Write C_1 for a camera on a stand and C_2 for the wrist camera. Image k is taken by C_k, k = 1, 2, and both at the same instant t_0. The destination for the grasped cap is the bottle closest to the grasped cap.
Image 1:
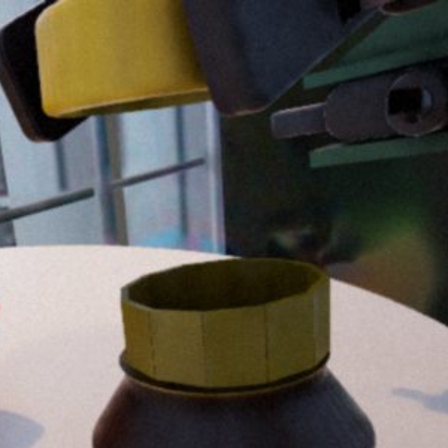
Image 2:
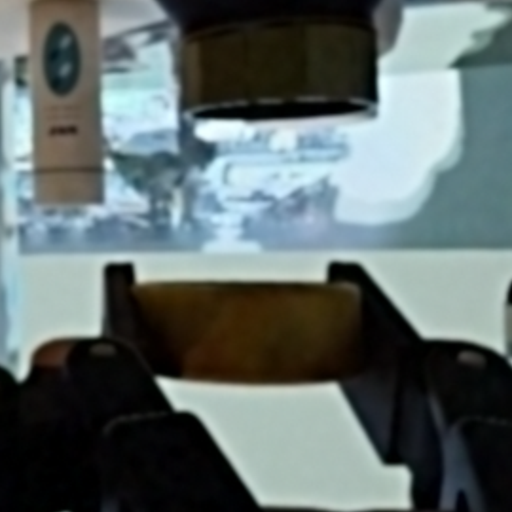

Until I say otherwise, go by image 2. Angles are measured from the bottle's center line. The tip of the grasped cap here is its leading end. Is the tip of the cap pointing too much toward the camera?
No

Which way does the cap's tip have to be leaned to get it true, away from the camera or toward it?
Toward

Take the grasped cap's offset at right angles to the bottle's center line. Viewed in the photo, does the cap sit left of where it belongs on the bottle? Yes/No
Yes

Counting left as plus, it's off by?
8.3 mm

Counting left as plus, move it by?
-8.3 mm
